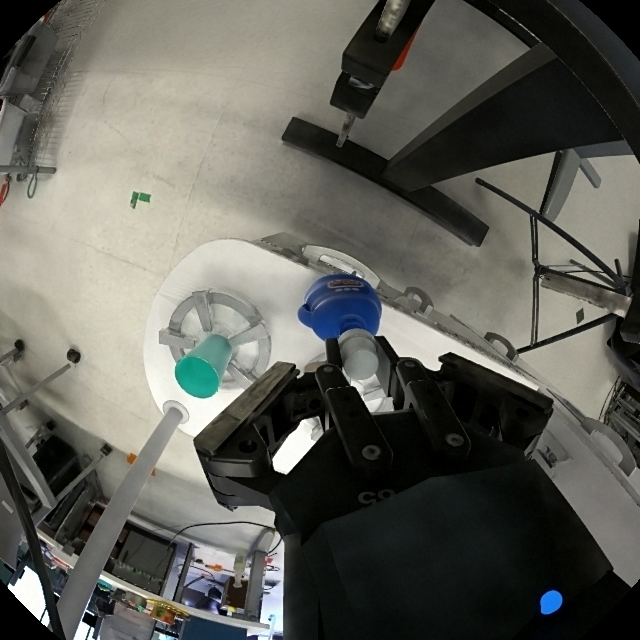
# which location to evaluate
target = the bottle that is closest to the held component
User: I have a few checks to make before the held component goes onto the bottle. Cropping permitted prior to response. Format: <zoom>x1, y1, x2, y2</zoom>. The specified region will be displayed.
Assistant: <zoom>330, 290, 430, 390</zoom>
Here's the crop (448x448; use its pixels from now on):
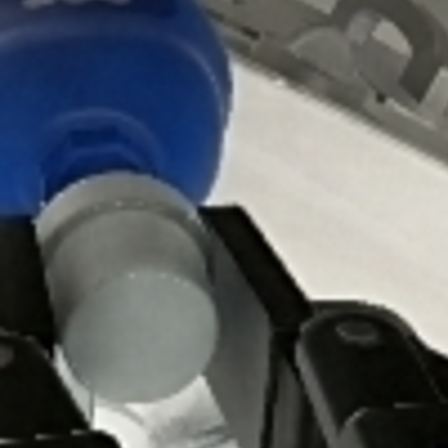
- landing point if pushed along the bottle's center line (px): (89, 167)
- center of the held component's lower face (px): (115, 256)
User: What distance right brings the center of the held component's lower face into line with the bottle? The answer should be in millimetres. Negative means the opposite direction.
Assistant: 0
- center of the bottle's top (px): (101, 199)
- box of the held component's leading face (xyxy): [24, 170, 205, 336]
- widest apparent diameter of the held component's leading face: 183 px
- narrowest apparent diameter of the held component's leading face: 163 px
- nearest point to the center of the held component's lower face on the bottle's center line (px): (129, 291)
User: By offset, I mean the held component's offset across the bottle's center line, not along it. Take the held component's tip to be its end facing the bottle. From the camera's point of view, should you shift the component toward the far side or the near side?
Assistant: The far side
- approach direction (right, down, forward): [-0.01, -0.34, 0.94]
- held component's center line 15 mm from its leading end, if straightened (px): (130, 306)
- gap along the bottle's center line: 33 mm
